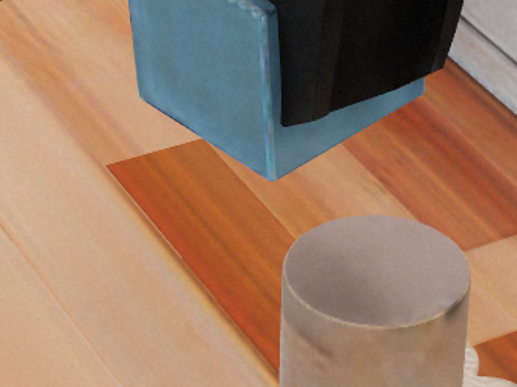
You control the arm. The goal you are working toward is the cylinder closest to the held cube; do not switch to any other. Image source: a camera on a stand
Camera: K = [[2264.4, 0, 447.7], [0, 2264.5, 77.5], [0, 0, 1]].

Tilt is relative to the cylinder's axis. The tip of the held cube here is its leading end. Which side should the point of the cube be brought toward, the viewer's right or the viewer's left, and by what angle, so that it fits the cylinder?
The viewer's left, 3°
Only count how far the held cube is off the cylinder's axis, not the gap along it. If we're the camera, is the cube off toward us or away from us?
toward us
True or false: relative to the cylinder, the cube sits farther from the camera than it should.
False
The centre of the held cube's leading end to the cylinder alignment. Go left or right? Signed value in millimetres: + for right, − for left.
+15
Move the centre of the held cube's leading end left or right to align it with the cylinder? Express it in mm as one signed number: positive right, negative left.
+15
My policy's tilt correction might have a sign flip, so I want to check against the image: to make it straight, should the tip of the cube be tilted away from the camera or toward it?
The tip should be tilted toward the camera.
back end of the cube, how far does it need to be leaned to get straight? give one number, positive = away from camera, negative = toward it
+3°
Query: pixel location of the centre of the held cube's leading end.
[281, 97]
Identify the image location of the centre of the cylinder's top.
[377, 267]
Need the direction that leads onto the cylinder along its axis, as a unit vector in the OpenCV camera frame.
[-0.06, 0.85, 0.53]
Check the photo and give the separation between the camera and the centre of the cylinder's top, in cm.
35.0 cm
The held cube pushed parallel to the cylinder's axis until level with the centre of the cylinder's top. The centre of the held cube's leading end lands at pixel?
[277, 280]
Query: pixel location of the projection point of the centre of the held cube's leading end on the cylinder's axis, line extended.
[386, 85]
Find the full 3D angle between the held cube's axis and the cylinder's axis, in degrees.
5
